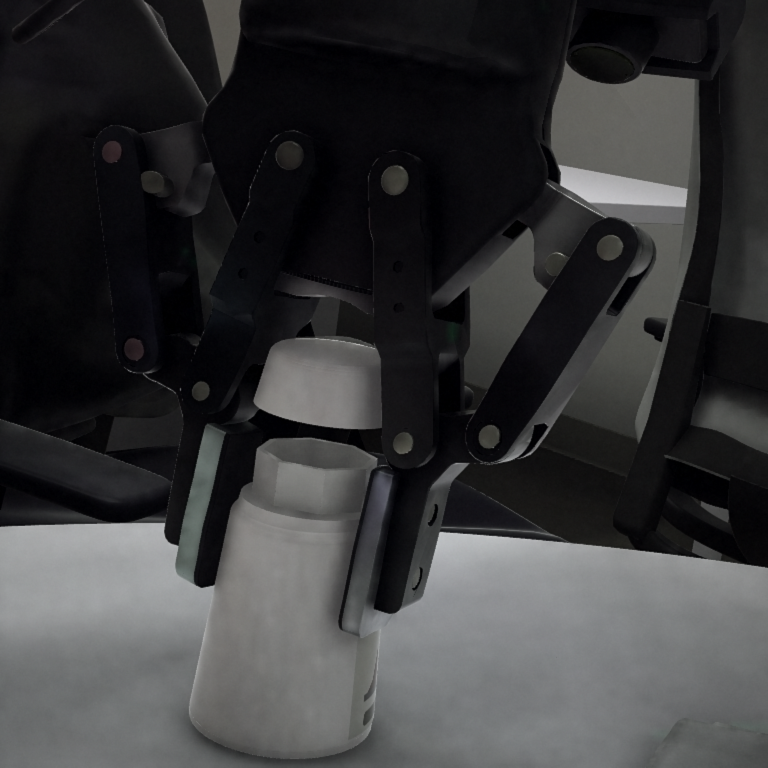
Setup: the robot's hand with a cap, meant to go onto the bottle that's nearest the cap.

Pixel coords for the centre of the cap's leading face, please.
x=325, y=409
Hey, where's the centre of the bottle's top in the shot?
x=318, y=453
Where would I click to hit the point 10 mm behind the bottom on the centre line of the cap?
x=331, y=367
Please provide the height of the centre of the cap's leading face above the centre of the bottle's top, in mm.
10 mm
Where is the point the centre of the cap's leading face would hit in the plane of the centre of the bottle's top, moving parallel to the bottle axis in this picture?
x=320, y=451
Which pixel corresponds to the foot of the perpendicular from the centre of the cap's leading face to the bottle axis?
x=323, y=411
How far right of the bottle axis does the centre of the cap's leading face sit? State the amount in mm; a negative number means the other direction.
0
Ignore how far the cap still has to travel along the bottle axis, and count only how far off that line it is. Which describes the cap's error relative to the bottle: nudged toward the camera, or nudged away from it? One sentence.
It's nudged away from the camera.
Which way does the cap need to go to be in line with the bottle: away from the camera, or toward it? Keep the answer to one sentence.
It needs to go toward the camera.
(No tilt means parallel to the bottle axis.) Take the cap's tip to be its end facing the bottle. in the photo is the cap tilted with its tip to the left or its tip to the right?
left
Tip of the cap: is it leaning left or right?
Left.
